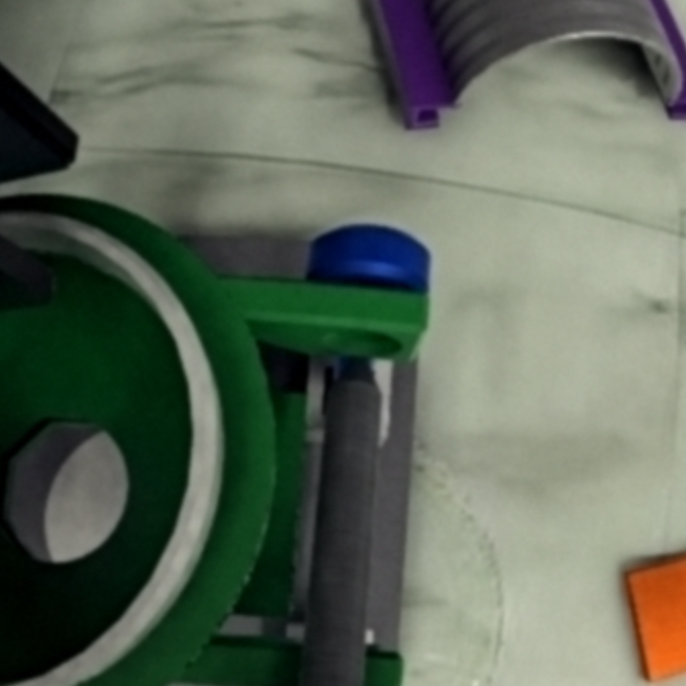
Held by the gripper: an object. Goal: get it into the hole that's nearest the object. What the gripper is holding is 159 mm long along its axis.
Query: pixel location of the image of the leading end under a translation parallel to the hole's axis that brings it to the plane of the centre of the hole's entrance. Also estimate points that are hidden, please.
[359, 345]
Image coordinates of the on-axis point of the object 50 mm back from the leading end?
[340, 571]
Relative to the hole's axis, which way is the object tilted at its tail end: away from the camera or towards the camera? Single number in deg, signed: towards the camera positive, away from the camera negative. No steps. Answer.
17
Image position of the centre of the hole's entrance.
[362, 343]
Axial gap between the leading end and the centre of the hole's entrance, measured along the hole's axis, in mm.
3.5 mm
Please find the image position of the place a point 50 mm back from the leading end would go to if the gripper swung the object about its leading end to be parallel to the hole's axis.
[340, 584]
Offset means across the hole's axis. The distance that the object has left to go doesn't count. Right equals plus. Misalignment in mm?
-0.7 mm
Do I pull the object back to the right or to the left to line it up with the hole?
right
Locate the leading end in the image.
[358, 360]
